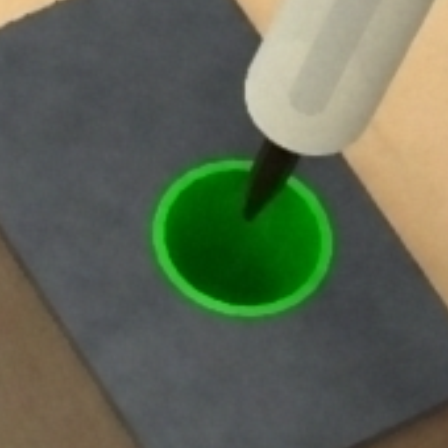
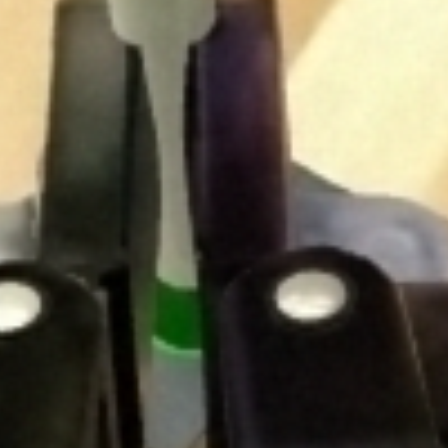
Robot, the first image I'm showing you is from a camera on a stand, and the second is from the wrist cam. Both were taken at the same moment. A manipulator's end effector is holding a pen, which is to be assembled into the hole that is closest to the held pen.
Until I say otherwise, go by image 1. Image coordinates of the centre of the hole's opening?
(242, 237)
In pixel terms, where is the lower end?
(248, 216)
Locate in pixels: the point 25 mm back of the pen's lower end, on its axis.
(343, 27)
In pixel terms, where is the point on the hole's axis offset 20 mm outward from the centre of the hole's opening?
(284, 76)
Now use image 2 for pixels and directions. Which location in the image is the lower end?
(193, 298)
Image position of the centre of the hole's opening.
(191, 307)
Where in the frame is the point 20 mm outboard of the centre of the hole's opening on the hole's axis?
(183, 229)
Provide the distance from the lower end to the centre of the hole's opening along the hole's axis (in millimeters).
2.3 mm
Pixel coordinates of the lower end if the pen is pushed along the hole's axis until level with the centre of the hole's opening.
(194, 306)
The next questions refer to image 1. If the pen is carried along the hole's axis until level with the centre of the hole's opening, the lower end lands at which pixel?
(244, 233)
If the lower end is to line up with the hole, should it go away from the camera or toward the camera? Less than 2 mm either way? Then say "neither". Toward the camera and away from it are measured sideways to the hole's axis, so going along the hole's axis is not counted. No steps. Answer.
neither
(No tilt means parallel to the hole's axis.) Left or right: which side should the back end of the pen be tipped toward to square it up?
Left
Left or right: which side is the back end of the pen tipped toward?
Right
